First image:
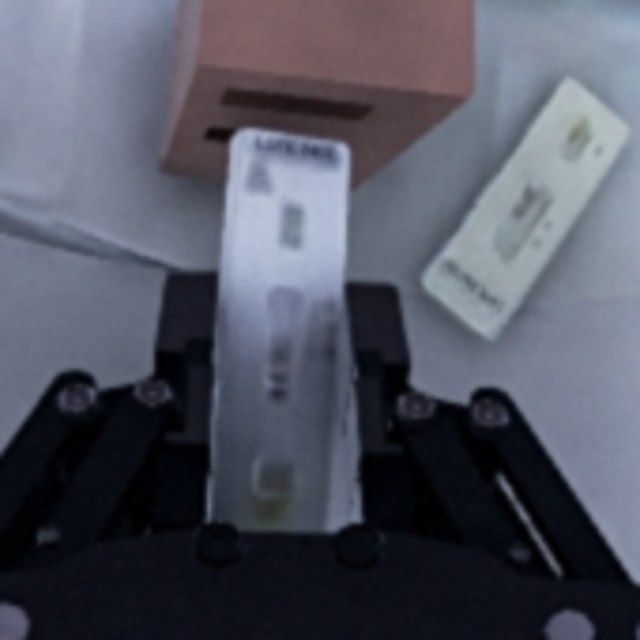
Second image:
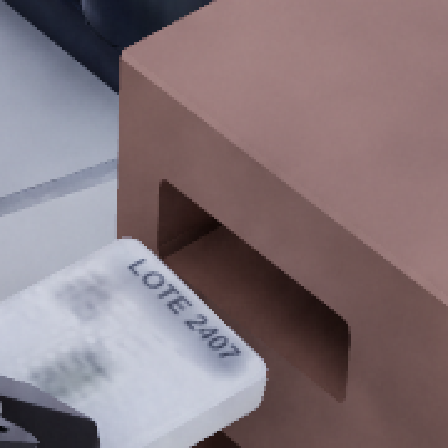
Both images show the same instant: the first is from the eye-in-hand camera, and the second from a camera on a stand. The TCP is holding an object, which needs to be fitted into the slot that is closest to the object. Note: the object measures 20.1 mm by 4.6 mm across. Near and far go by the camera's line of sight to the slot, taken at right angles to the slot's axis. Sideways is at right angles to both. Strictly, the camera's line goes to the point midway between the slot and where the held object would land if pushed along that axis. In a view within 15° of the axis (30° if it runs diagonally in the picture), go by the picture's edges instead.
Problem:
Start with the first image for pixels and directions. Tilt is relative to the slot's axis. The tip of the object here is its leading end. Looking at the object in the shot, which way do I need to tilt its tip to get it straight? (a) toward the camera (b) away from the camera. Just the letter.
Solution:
a
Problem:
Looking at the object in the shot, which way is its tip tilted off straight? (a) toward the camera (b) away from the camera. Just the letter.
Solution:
b
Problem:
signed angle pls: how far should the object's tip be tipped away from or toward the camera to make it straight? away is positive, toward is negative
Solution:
-2°
